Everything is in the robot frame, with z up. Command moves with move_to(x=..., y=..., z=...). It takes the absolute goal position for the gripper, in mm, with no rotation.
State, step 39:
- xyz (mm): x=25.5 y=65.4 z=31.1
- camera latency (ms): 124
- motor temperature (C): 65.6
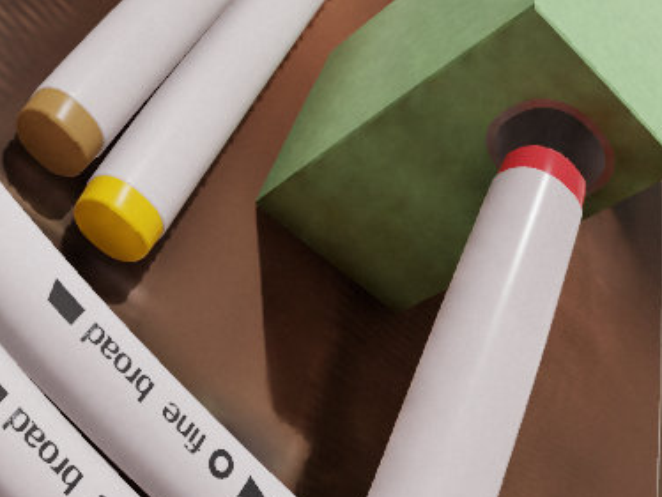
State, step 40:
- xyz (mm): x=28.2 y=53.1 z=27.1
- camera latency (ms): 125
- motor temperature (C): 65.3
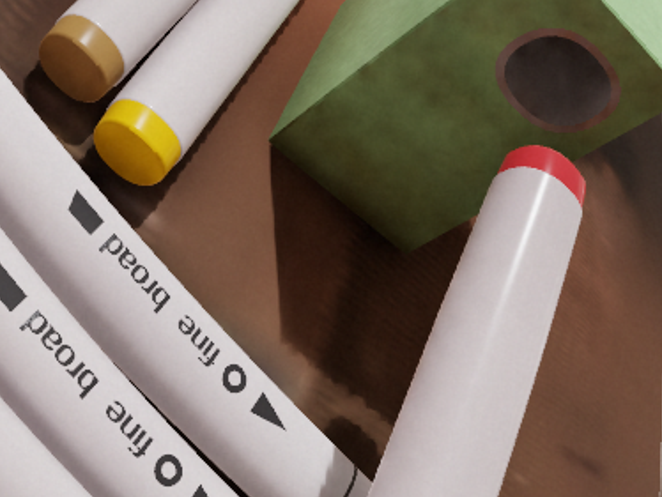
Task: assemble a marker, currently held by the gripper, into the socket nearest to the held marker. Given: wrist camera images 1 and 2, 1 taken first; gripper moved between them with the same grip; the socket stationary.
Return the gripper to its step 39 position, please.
move_to(x=25.5, y=65.4, z=31.1)

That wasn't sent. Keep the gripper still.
move_to(x=28.2, y=53.1, z=27.1)

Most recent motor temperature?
65.3 C
